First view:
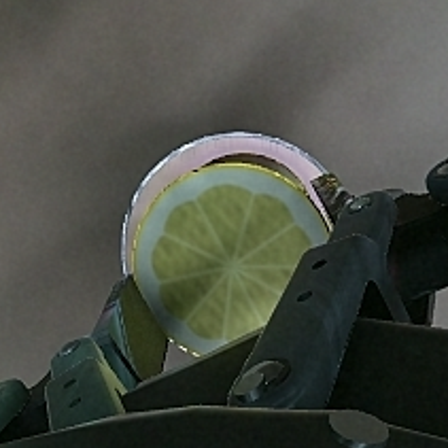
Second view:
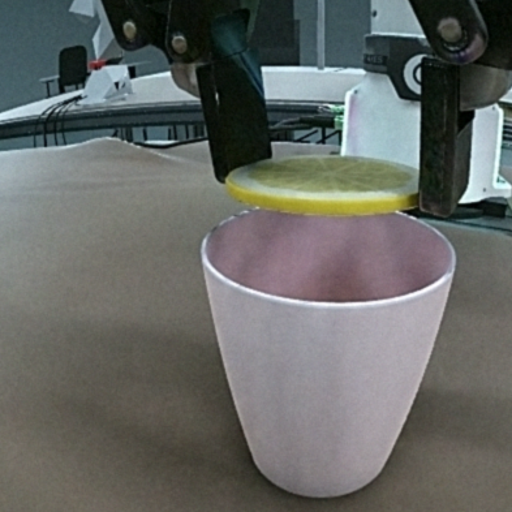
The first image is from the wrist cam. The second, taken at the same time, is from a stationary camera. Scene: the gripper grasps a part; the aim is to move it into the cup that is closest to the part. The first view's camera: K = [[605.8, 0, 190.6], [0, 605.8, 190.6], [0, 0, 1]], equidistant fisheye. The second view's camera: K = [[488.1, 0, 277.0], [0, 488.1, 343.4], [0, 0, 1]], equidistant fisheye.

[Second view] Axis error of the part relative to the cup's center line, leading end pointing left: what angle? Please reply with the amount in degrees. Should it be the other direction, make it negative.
-1
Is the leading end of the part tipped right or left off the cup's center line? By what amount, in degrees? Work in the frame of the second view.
1 deg right
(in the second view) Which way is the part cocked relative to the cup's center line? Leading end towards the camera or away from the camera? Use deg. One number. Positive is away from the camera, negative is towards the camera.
-3
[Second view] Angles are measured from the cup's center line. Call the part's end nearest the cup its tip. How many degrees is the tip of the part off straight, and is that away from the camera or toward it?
3°, toward the camera
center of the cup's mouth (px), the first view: [238, 253]
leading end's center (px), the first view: [233, 264]
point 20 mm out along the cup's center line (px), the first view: [235, 267]
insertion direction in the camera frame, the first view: [0.12, -0.11, 0.99]
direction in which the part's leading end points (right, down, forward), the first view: [0.17, -0.09, 0.98]
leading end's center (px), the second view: [329, 185]
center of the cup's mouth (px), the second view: [329, 240]
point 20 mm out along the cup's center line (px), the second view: [330, 174]
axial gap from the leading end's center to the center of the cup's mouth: 0.0165 m
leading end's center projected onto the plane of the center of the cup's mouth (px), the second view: [328, 239]
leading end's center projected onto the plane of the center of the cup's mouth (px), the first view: [236, 252]
